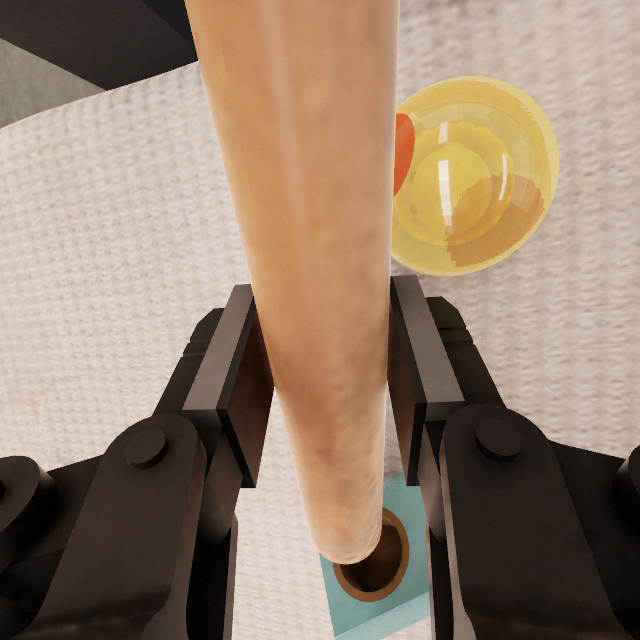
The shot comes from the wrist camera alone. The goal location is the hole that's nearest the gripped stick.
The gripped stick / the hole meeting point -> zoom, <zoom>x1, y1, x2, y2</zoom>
<zoom>110, 240, 470, 600</zoom>
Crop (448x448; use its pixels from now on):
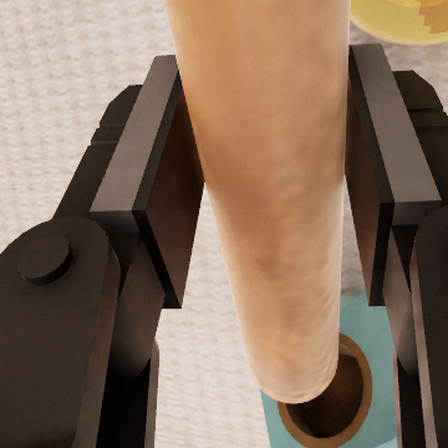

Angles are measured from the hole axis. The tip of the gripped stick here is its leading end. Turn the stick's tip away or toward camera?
toward

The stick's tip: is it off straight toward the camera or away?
Away, by 19°.

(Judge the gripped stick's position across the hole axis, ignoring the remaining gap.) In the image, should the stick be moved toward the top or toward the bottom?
Bottom

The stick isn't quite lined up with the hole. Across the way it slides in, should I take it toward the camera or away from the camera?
toward

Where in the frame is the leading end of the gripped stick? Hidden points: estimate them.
(292, 353)

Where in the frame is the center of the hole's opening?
(322, 385)

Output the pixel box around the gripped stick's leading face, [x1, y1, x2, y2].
[247, 309, 337, 404]

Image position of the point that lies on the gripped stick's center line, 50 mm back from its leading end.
(282, 251)

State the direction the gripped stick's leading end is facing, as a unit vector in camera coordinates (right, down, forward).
[0.09, 0.79, 0.60]

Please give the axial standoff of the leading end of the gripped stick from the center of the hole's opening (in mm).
19.7 mm

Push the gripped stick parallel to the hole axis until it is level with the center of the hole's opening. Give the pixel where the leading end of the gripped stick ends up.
(321, 376)
